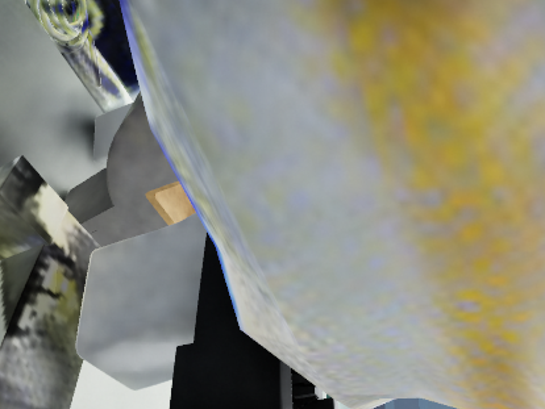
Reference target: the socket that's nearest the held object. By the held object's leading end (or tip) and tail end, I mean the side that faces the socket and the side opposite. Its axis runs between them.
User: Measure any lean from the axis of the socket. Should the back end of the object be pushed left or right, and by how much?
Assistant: Left, 9°
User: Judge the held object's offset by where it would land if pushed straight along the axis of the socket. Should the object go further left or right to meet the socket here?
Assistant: right
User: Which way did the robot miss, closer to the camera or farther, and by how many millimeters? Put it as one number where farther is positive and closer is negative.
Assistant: -4 mm
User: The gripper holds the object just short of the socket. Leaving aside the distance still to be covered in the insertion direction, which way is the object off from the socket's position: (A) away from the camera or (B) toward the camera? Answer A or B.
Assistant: B
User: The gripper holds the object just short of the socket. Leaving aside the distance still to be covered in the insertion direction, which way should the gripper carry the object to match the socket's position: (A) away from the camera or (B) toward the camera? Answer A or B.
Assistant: A
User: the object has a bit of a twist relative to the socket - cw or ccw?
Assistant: cw
